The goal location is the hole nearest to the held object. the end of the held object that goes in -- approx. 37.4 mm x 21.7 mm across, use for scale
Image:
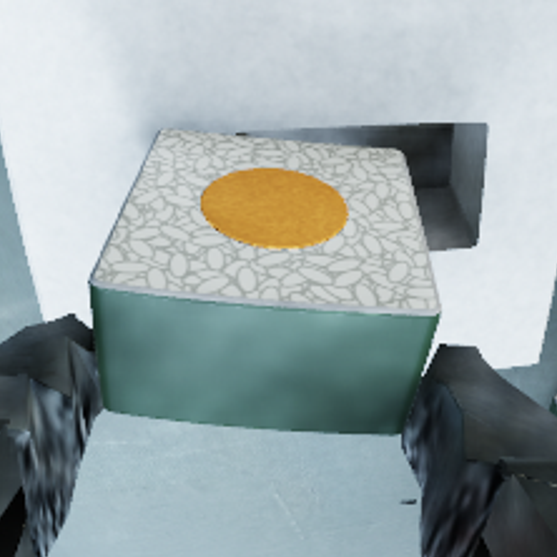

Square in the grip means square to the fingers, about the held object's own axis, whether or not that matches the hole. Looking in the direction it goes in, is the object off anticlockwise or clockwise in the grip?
anticlockwise
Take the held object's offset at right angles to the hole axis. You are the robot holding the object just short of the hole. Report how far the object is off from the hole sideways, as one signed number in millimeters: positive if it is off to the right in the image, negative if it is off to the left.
-14 mm
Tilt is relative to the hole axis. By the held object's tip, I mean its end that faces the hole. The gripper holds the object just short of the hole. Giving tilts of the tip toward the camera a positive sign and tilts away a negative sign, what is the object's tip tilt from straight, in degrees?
+4°
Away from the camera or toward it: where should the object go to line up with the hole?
Away from it
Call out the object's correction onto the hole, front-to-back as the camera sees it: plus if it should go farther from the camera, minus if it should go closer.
+2 mm
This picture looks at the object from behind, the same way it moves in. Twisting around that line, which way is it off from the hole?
Clockwise.
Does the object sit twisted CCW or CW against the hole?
It sits twisted 7° CW.
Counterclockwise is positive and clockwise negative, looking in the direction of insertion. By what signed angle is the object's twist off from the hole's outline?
-7°
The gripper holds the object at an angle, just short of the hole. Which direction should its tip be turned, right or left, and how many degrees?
Left, 2 degrees
